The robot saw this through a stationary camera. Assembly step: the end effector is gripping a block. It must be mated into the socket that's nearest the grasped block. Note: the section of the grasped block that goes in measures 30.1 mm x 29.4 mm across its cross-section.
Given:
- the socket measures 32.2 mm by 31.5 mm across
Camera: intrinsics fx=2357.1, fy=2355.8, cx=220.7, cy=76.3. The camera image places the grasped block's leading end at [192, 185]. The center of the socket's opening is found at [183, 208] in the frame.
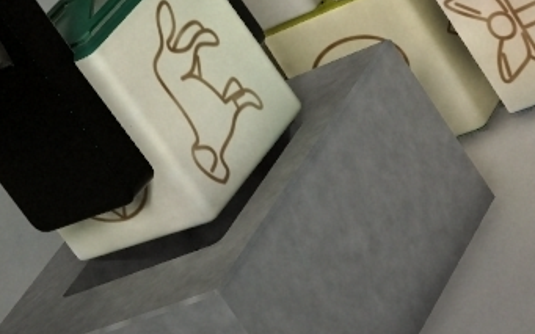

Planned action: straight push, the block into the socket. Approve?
Not yet. Roll the block 5 deg counterclockwise, as seen from its rear end. Shift the block 3.2 mm left and 5.6 mm toward the camera. Then slide it straight in.
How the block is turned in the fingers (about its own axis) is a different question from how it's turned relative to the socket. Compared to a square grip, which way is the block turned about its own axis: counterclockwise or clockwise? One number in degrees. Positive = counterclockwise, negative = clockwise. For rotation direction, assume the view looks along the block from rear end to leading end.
0
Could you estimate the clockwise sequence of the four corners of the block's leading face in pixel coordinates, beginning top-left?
[172, 151], [307, 105], [215, 222], [78, 265]
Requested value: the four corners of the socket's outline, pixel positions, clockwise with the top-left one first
[150, 179], [305, 119], [220, 242], [59, 299]
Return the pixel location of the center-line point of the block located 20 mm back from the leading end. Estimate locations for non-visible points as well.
[117, 80]
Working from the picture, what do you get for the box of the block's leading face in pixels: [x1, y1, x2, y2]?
[78, 105, 307, 265]
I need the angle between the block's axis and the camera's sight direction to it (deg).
73 deg
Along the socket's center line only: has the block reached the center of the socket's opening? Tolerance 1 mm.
yes
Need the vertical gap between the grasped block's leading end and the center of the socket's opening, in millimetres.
0.3 mm
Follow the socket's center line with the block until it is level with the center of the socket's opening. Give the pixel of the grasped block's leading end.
[194, 187]
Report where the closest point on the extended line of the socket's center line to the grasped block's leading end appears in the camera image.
[182, 206]
